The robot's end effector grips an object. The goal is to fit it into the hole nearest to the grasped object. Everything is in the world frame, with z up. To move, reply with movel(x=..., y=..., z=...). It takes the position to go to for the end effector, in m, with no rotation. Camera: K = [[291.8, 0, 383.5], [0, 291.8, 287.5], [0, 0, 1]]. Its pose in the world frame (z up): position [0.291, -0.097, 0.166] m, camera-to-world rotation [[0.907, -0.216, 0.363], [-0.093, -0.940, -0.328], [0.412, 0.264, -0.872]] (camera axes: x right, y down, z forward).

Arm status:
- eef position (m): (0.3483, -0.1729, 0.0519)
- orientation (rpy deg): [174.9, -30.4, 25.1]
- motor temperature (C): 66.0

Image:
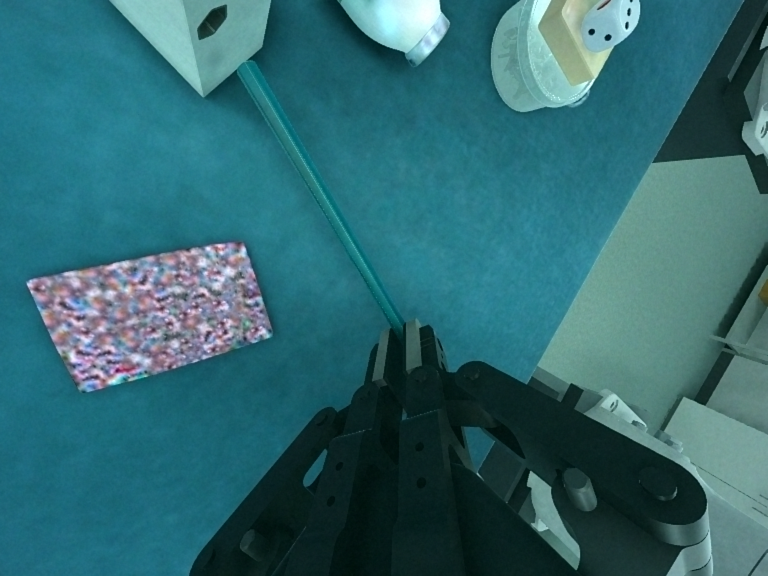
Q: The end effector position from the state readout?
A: (0.3483, -0.1729, 0.0519)
